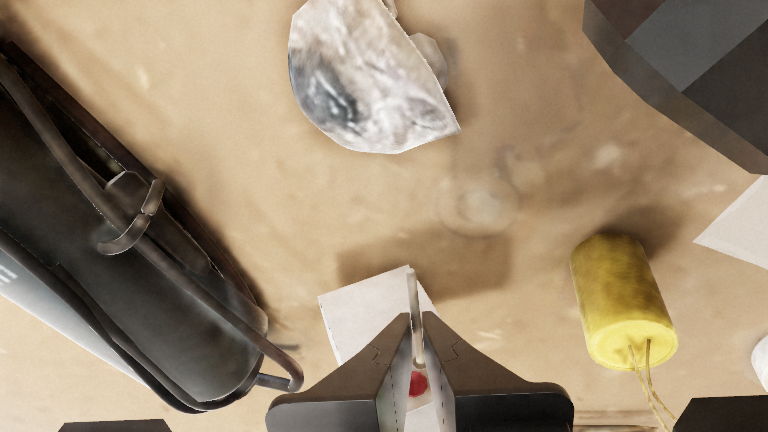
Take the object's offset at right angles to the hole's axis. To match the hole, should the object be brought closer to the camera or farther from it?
Closer
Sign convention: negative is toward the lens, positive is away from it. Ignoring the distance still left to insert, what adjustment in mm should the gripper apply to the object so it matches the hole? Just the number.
-1.5
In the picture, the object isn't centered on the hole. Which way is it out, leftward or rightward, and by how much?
Rightward, 4.5 mm
